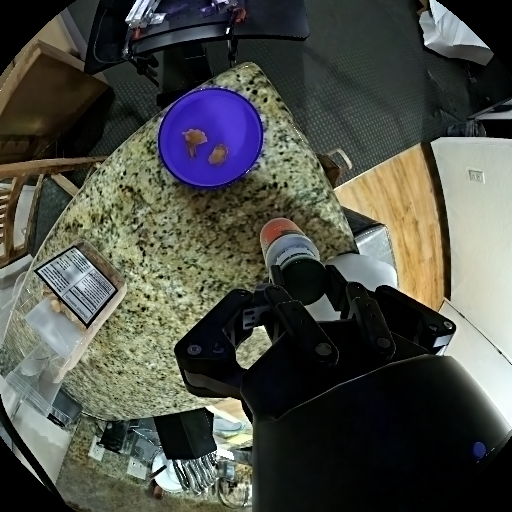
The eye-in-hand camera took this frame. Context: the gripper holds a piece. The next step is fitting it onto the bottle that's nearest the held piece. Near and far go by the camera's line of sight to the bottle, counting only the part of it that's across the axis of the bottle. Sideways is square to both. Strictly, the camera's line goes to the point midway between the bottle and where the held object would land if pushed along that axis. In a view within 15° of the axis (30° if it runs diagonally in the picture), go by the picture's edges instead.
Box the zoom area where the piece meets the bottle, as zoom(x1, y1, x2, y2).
zoom(240, 220, 340, 320)
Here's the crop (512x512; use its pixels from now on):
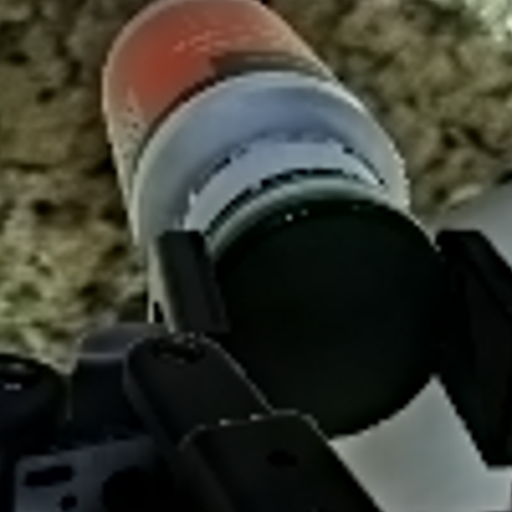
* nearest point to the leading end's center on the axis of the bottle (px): (313, 293)
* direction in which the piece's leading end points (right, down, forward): [0.01, -0.30, 0.95]
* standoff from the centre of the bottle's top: 6.0 mm
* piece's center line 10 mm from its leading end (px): (324, 318)
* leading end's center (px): (312, 292)
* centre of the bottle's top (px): (304, 275)

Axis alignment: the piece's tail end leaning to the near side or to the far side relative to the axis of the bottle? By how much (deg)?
near side, 6 deg

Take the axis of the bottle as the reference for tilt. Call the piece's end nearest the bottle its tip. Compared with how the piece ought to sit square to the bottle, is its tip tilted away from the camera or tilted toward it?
Away from the camera
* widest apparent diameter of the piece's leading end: 250 px
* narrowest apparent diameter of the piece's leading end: 224 px
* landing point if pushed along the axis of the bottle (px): (303, 274)
